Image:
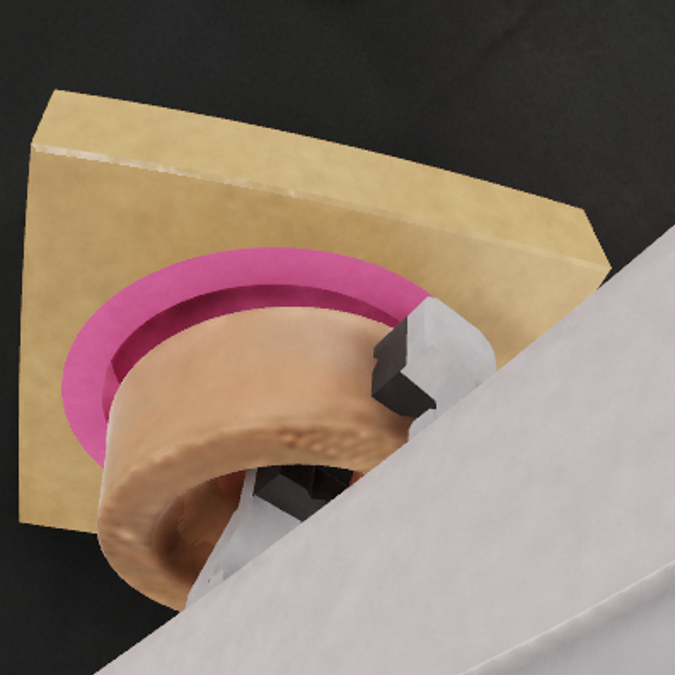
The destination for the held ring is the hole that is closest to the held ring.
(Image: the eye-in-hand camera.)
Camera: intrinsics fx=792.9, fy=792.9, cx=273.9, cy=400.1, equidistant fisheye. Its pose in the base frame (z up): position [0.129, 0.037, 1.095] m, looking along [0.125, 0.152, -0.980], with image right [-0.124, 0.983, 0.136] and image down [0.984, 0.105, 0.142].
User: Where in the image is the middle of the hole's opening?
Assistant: (271,412)
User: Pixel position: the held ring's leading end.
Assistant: (285,434)
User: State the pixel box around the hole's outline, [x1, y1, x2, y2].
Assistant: [101, 284, 438, 504]
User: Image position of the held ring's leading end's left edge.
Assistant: (112,439)
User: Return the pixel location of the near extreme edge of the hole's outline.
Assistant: (266,284)
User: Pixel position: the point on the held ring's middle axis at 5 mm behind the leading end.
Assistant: (286,452)
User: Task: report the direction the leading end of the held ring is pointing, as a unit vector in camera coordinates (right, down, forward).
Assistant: [-0.02, -0.75, 0.66]
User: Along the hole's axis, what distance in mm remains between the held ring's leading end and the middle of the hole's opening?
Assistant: 16.7 mm
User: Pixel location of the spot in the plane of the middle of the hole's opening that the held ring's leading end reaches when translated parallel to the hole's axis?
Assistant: (283,379)
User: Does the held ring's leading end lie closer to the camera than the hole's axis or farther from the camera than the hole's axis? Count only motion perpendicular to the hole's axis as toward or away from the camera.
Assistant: Closer
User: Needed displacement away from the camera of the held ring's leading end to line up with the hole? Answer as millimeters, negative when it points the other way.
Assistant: 12.0
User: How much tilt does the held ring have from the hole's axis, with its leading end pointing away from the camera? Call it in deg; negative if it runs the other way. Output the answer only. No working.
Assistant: 1
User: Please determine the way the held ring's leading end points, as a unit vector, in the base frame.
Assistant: [-0.65, 0.00, -0.76]
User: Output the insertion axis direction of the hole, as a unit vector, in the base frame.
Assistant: [-0.67, 0.00, -0.75]
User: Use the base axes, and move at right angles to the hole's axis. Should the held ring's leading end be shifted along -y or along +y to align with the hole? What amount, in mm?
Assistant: -y, 0.8 mm
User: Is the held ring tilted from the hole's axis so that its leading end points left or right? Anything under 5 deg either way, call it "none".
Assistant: none
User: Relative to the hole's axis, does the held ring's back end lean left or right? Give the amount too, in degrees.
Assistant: 0 deg
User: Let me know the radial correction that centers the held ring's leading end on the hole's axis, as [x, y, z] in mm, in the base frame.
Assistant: [9.3, -0.8, -8.3]
